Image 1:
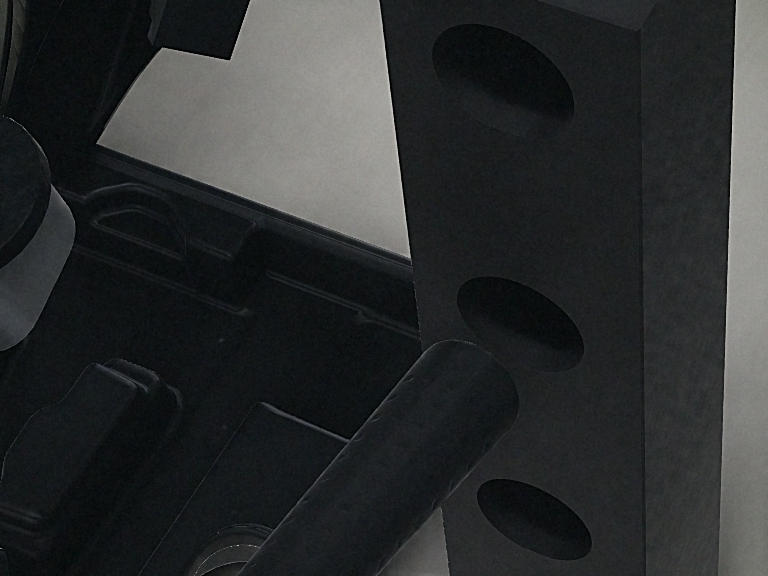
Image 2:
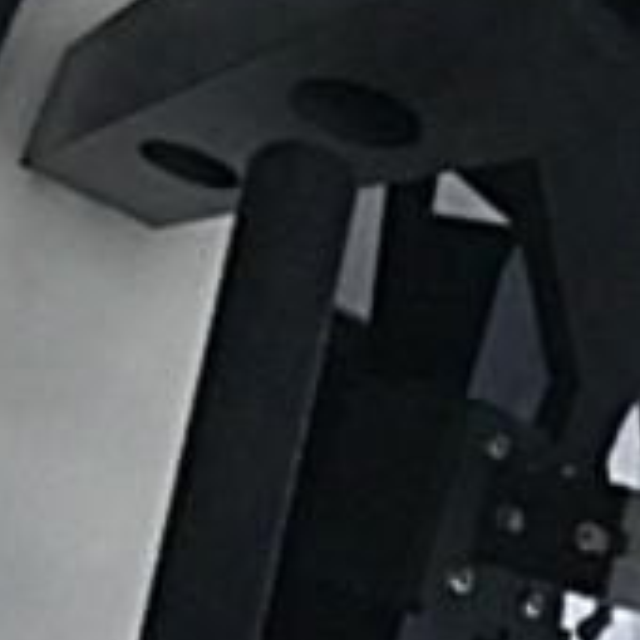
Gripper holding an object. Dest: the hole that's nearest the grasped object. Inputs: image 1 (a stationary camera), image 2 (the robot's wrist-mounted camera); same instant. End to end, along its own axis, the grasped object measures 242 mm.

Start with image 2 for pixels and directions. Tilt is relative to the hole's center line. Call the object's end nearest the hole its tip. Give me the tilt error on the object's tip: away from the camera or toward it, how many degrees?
Away from the camera, 14.4°
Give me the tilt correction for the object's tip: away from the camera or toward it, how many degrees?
Toward the camera, 14.4°
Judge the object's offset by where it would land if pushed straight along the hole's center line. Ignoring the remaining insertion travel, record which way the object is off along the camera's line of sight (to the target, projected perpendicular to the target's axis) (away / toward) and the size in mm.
Away, 3 mm
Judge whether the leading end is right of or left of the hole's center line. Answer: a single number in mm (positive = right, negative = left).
-6
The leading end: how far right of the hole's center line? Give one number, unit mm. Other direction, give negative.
-6
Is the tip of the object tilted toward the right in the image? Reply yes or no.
no
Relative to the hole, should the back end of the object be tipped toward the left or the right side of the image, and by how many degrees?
Toward the left side, 4.7 degrees
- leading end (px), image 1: (473, 383)
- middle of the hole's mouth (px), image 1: (520, 325)
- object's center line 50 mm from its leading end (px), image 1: (340, 535)
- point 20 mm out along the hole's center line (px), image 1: (475, 401)
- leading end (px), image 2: (304, 169)
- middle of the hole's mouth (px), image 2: (355, 115)
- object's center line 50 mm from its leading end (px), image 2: (250, 408)
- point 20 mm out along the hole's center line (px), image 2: (325, 208)
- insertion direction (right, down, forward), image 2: [0.29, -0.92, 0.24]
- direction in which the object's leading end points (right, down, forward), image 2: [0.18, -0.86, 0.47]
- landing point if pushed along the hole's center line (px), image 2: (323, 110)
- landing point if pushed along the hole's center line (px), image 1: (502, 334)
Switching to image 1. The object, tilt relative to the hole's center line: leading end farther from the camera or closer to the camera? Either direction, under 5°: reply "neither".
farther
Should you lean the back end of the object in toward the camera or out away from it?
away
